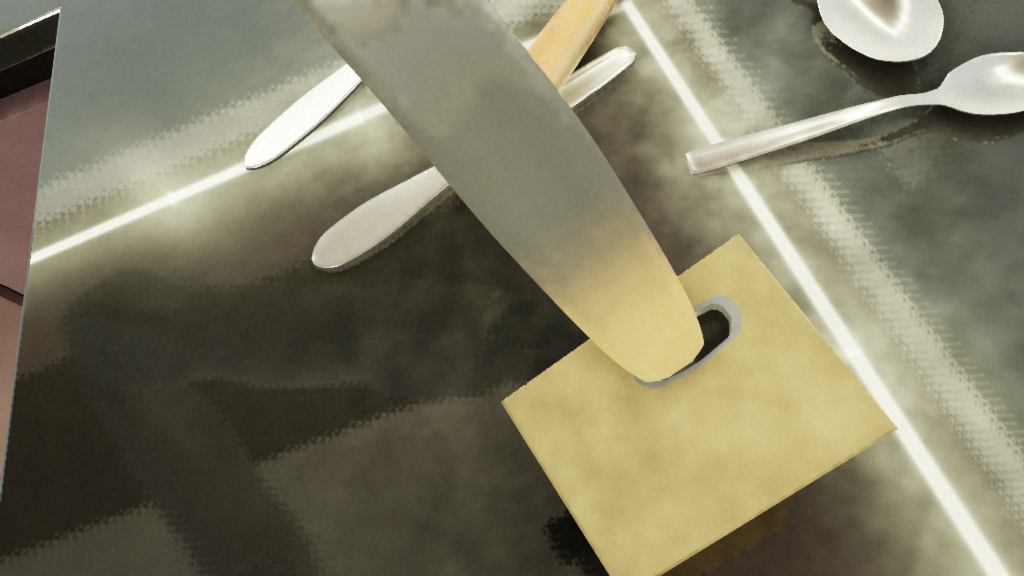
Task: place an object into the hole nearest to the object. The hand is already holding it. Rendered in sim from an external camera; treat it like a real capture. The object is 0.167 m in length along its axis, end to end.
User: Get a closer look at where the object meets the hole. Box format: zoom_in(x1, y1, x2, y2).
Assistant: zoom_in(600, 270, 790, 460)
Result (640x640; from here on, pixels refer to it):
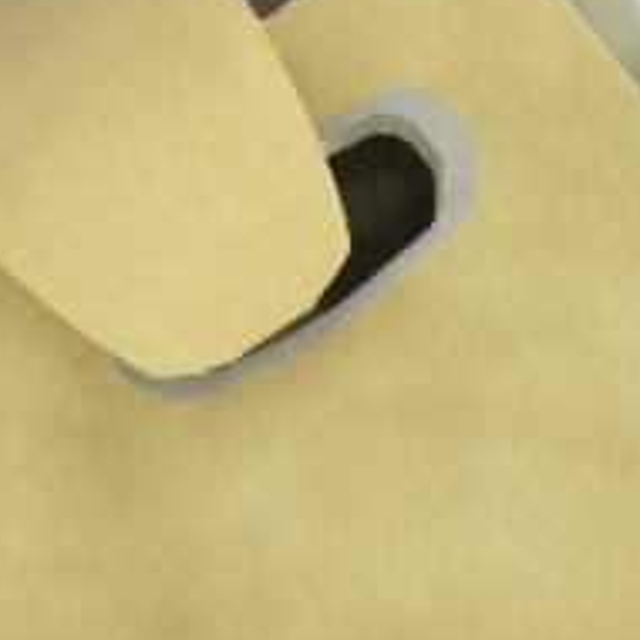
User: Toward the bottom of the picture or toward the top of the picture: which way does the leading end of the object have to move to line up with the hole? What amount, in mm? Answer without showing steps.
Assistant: up, 4.3 mm
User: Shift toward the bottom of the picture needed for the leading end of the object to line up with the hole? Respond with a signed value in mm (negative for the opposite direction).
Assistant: -4.3
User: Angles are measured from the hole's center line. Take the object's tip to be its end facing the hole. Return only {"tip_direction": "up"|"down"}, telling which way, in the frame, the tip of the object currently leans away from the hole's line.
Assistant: {"tip_direction": "down"}
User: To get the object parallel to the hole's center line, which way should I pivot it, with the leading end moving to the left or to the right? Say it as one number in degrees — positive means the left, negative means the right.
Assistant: 7.0
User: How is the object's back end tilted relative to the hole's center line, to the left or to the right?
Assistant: left
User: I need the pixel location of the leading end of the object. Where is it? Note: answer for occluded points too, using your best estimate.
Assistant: (265, 327)
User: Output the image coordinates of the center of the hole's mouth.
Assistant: (285, 245)
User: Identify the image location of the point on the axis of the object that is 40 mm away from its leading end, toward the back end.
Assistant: (58, 103)
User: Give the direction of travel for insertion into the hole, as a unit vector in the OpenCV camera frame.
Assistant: [0.29, 0.13, 0.95]
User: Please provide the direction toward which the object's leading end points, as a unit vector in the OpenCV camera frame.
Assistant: [0.40, 0.30, 0.87]
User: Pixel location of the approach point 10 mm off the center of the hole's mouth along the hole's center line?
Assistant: (278, 237)
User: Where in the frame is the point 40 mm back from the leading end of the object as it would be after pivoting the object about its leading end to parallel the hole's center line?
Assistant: (212, 319)
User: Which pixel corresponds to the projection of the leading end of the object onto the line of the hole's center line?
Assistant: (282, 241)
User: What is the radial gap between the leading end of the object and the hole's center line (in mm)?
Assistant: 4.4 mm
